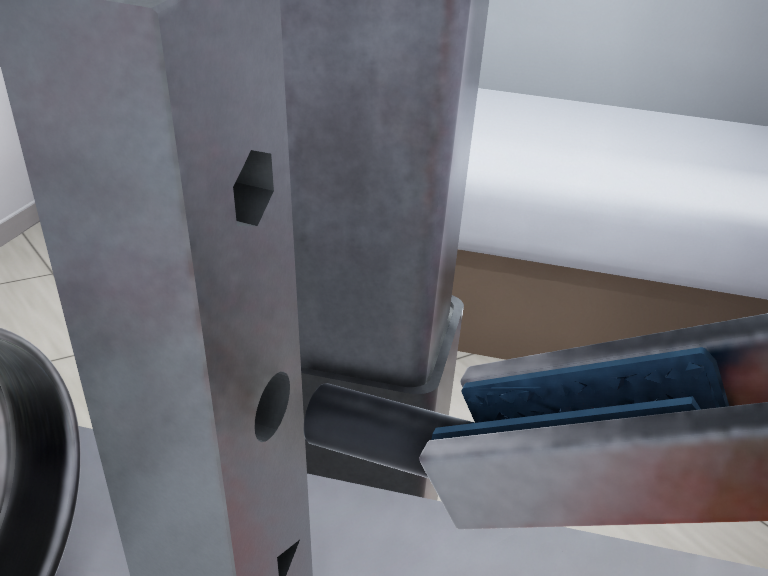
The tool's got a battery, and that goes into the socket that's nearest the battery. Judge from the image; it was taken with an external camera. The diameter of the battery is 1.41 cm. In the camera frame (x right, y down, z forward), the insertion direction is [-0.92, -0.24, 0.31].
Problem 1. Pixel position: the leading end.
[311, 411]
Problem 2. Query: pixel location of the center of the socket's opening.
[272, 406]
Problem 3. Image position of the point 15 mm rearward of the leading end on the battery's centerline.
[371, 428]
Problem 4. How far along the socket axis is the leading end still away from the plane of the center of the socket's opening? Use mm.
7.4 mm
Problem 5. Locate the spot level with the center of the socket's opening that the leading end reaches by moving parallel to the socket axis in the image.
[282, 402]
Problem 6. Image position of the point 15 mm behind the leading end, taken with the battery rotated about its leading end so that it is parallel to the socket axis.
[371, 430]
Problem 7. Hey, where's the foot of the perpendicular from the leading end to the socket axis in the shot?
[302, 415]
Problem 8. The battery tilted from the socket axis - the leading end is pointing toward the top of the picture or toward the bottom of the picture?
Down
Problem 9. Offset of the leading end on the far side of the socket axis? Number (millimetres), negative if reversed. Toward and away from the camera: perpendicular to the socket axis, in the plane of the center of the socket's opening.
4.6
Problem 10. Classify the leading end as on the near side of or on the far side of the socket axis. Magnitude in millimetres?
4.6 mm to the far side
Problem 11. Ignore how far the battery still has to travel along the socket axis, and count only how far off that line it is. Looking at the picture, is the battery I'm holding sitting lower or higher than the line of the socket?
higher
